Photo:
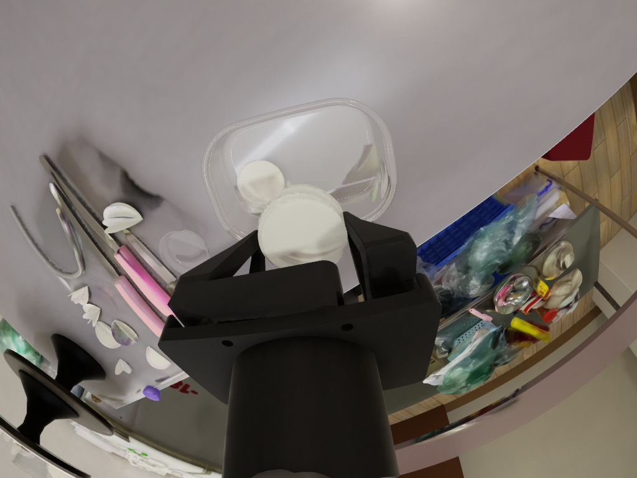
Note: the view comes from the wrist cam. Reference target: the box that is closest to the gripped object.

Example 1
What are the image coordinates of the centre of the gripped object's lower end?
[303, 219]
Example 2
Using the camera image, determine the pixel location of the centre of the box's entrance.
[297, 179]
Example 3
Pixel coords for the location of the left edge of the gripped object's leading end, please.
[266, 215]
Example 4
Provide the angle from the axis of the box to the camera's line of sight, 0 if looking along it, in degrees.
19°
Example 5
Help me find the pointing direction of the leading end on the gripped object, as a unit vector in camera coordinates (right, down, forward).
[-0.02, -0.46, 0.89]
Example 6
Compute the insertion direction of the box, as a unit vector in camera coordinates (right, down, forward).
[-0.01, -0.51, 0.86]
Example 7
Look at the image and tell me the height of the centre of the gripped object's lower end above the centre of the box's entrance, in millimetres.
14.6 mm
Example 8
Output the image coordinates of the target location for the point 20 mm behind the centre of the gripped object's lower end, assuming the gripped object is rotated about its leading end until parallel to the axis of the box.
[302, 233]
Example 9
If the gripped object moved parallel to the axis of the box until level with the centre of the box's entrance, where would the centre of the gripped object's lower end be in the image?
[303, 210]
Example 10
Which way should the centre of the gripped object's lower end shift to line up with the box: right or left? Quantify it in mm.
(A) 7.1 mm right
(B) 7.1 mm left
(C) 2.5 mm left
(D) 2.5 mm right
B
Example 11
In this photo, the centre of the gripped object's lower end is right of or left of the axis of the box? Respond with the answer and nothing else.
right
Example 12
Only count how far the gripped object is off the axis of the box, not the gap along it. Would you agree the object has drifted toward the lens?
No
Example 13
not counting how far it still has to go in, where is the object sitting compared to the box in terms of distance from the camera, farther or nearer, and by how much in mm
farther, 23.2 mm
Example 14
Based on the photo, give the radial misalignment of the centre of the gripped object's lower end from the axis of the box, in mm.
24.3 mm
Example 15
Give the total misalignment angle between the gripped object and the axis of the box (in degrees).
4°
